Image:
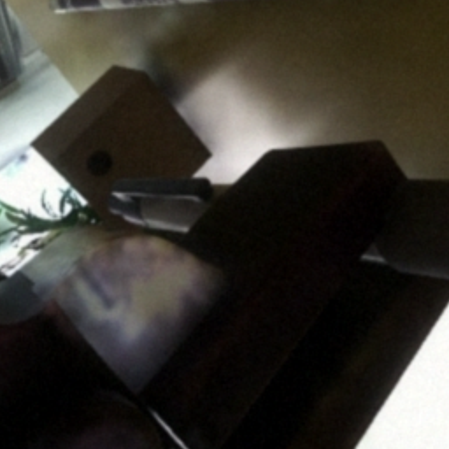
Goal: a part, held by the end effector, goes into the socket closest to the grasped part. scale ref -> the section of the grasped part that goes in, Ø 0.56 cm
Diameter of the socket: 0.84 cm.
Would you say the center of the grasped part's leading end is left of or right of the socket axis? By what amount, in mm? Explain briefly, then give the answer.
Leading end at [116, 202], socket at [99, 163]
Gap along the axis ≈ 33.7 mm
Pushed straight in, it lands at [79, 170]
Its miss has a component of 20.9 px left
Scale that way ≈ 3.12 px/mm
Offset = 20.9 / 3.12 = 6.7 mm
Answer: Left, 6.7 mm
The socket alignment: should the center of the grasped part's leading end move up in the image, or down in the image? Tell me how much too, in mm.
Up, 1.3 mm
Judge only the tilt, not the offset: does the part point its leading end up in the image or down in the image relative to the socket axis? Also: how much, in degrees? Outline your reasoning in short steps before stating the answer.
Leading end at [116, 202]
50 mm back along its center line: [228, 210]
If it were straight, that would be at [217, 289]
The difference has a component of 71.9 px up in the image
At about 5.53 px/mm, that's 71.9 / 5.53 = 13.0 mm
Its back end leans asin(13.0 / 50) = 15° that way, so its leading end points down in the image
Answer: Down, 15°
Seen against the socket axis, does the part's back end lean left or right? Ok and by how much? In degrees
Right, 4°
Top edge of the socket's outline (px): [99, 150]
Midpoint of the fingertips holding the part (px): [364, 198]
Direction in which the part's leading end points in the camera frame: [-0.46, 0.12, 0.88]
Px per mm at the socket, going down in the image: 3.1
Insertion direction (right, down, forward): [-0.42, -0.15, 0.90]
